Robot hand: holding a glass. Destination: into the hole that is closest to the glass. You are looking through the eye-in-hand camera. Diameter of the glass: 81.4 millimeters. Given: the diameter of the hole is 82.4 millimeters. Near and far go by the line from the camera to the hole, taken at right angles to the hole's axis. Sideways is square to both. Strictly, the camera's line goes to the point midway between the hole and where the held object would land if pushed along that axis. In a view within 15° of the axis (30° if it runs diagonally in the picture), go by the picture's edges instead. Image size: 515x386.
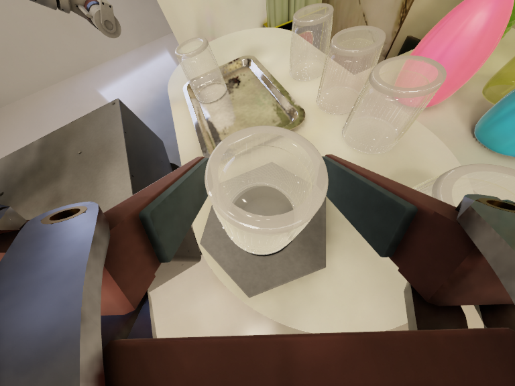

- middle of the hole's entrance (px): [262, 217]
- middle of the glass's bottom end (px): [261, 215]
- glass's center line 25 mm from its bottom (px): [262, 208]
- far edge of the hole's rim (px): [247, 191]
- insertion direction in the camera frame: [0.18, 0.41, 0.89]
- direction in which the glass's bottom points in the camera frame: [-0.01, 0.41, 0.91]
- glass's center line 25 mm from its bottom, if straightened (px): [257, 208]
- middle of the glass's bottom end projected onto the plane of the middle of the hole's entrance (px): [262, 217]
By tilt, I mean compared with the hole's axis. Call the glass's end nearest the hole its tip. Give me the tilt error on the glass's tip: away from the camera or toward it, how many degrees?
Away from the camera, 6°
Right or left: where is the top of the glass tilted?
right
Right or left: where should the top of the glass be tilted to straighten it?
left
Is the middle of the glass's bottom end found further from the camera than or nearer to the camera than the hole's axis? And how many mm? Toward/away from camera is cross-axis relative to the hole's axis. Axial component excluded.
0.1 mm further
